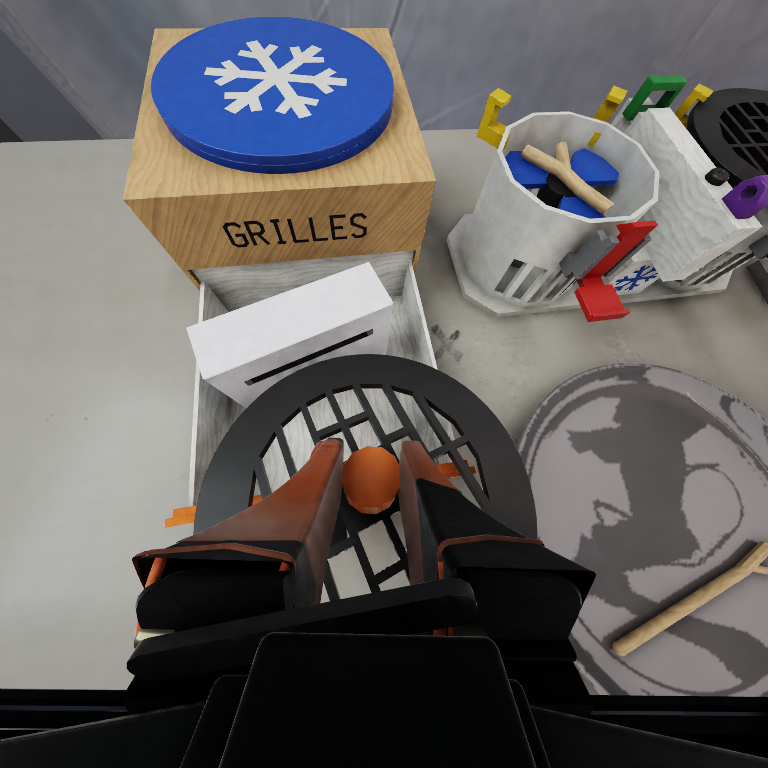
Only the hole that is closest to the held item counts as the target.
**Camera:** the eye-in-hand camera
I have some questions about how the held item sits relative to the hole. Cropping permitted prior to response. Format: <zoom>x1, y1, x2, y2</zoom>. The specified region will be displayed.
<zoom>140, 180, 550, 590</zoom>
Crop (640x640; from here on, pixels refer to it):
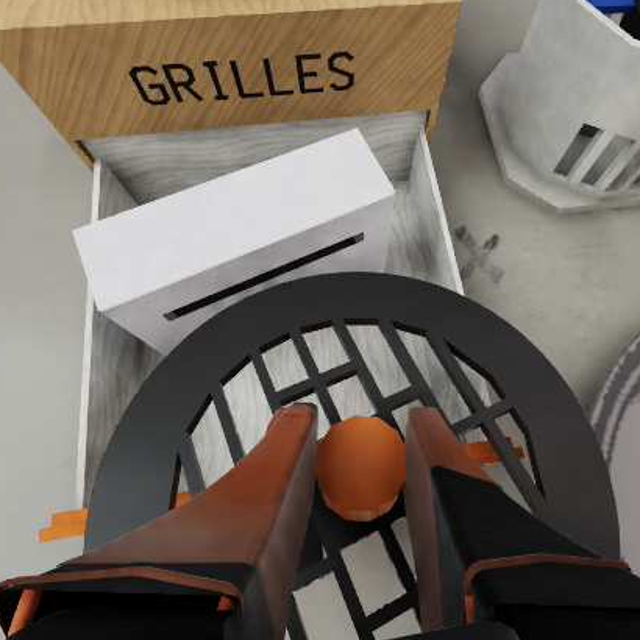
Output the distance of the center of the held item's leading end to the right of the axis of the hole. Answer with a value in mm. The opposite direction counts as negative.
-0.3
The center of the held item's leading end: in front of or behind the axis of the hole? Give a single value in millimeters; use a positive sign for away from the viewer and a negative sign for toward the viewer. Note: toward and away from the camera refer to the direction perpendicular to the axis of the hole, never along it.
-16.2
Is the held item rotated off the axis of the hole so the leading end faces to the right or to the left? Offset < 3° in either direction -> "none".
none
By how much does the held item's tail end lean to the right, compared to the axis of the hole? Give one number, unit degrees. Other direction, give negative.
-1
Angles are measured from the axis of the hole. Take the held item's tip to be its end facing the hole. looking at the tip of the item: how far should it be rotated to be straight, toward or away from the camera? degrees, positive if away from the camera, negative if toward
-10°
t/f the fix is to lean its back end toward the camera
false
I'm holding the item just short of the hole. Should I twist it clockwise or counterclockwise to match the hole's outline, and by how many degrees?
Counterclockwise, 5 degrees.
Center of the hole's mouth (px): [269, 275]
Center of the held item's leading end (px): [275, 289]
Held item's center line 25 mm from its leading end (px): [299, 343]
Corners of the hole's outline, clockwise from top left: [171, 311], [356, 235], [356, 243], [178, 317]
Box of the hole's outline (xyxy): [171, 235, 356, 317]
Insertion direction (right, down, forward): [-0.45, -0.85, 0.28]
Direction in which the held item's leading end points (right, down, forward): [-0.44, -0.78, 0.45]
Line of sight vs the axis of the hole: 63°
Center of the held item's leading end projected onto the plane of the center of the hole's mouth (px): [260, 257]
